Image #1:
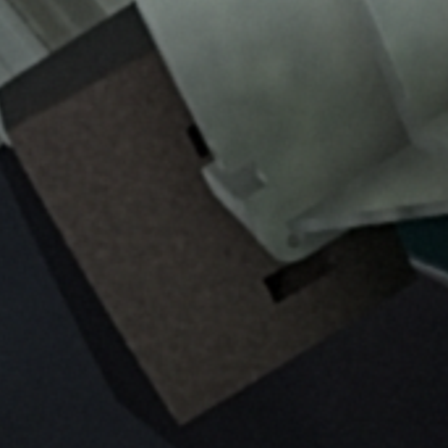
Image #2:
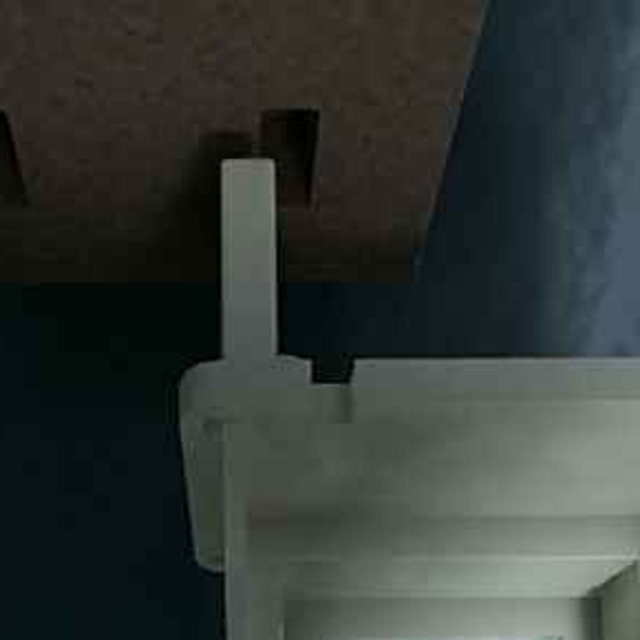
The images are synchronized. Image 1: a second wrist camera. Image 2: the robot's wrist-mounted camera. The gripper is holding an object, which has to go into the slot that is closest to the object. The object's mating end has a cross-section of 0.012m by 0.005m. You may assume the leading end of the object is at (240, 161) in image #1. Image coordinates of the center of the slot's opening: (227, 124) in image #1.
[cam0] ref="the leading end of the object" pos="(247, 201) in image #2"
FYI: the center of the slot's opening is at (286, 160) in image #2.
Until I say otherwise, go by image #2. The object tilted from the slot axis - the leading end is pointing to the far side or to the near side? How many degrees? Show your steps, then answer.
If it were straight, the object would be seen about 51° from end-on
It's seen about 52° from end-on
Its rear end leans 52 - 51 = 1° to the far side, so its leading end points to the near side
Final answer: 1° to the near side

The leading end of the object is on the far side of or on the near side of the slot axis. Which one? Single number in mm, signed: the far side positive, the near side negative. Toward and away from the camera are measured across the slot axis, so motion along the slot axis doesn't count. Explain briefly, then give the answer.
Image #2: leading end at (247, 201), slot at (286, 160)
Image #1: leading end at (240, 161), slot at (227, 124)
Let g be the gap along the axis, d the offset away from image #2's camera, and s the offset to the right in image #2
s ≈ -4.0 mm
In image #2 it looks 3.1 mm out along the axis: 0.76 g + 0.65 d + 0.01 s = 3.1
In image #1 it looks 3.0 mm across the axis (down is positive): -0.95 d - 0.32 s = 3.0
Solving: g = 5.7 mm, d = -1.8 mm
Final answer: -1.8

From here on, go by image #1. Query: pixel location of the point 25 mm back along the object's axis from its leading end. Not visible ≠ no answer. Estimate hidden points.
(300, 213)

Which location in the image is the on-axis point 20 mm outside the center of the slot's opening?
(267, 158)

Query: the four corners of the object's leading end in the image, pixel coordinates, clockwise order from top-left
(200, 167), (266, 128), (280, 155), (214, 194)

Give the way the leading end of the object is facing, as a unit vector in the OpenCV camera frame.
[-0.49, -0.25, 0.83]

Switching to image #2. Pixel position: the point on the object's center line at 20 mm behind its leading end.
(249, 395)

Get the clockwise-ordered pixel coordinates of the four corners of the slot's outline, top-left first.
(261, 109), (320, 108), (310, 206), (256, 206)

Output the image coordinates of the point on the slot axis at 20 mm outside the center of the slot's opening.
(293, 346)

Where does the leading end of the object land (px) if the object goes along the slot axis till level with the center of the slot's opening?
(245, 149)

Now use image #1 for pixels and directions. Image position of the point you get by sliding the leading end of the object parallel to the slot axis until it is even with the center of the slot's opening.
(230, 151)
